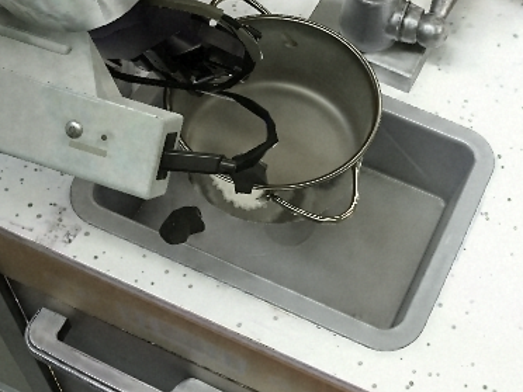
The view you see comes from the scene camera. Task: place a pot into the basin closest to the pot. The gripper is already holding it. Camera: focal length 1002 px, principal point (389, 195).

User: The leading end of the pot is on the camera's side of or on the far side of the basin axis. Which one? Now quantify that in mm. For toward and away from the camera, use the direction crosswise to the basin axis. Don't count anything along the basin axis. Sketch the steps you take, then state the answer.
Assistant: Leading end at (271, 151), basin at (290, 173)
Gap along the axis ≈ 32.2 mm
Pushed straight in, it lands at (271, 177)
Its miss has a component of 5.1 px towards the camera
Scale that way ≈ 1.23 px/mm
Offset = 5.1 / 1.23 = 4.1 mm
So: Camera's side, 4.1 mm
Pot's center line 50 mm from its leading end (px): (274, 108)
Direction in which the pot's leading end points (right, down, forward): [-0.13, 0.50, 0.86]
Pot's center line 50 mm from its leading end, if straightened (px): (272, 107)
